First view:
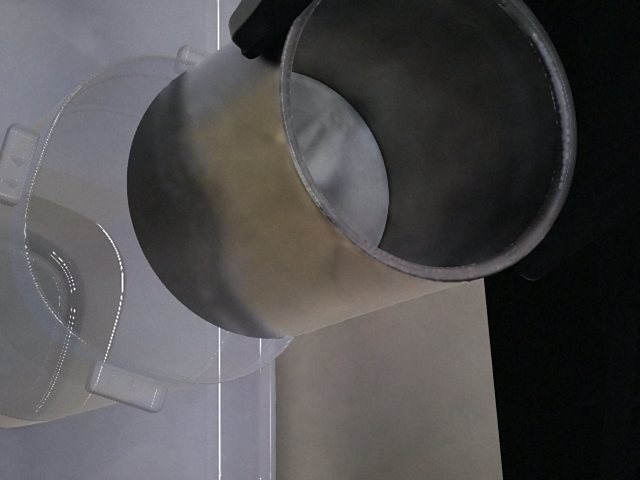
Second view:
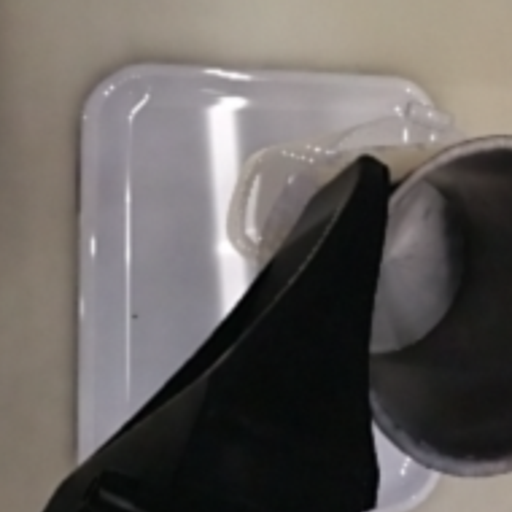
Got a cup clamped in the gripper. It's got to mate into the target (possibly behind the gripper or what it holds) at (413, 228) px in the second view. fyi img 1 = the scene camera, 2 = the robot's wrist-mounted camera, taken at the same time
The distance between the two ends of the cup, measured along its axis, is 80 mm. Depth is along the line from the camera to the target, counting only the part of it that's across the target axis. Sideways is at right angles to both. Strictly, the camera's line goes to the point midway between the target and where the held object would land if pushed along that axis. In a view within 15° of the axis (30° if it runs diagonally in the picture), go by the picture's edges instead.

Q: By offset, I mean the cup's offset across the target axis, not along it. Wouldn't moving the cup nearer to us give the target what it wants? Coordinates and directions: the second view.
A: No

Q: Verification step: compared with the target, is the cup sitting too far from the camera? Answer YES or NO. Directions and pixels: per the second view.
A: NO

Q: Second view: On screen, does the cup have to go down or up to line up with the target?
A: Up

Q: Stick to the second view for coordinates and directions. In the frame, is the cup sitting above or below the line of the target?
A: Below

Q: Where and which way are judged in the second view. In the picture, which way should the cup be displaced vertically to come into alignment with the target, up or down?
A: Up
